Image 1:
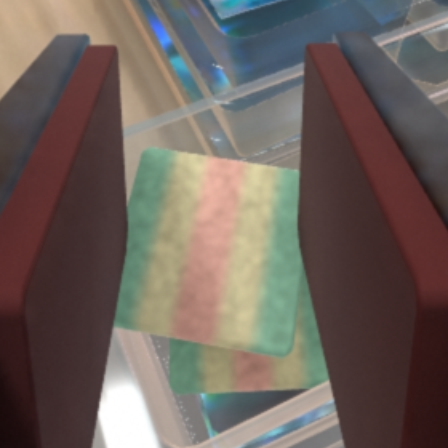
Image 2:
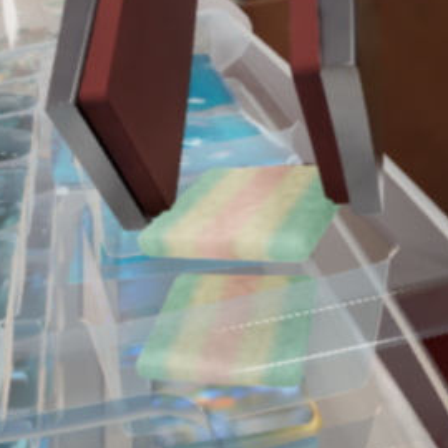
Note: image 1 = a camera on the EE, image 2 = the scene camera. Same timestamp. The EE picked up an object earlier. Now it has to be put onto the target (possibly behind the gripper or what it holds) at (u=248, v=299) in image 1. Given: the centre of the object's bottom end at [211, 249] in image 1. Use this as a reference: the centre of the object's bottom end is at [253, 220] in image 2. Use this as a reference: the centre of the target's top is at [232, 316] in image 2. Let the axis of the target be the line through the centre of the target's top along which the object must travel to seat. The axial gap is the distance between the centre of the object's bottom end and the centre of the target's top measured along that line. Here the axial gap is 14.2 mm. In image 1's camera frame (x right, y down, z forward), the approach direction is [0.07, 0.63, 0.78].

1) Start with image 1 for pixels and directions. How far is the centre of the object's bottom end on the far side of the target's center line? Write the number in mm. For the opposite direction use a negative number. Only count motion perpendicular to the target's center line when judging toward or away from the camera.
0
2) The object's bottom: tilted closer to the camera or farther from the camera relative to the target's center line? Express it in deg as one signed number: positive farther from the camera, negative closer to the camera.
4.3
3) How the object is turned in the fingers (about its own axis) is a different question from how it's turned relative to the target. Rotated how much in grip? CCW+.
-11.0°
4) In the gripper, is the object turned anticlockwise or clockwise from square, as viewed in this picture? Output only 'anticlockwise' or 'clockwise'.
clockwise
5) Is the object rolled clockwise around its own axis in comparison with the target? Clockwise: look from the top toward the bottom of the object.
yes
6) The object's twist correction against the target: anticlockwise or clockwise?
The twist correction is anticlockwise.
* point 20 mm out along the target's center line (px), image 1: [243, 224]
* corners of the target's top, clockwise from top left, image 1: [169, 229], [319, 221], [341, 382], [167, 390]
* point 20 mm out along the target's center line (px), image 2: [217, 176]
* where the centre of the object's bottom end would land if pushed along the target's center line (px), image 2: [260, 318]
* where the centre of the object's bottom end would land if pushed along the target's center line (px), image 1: [219, 299]
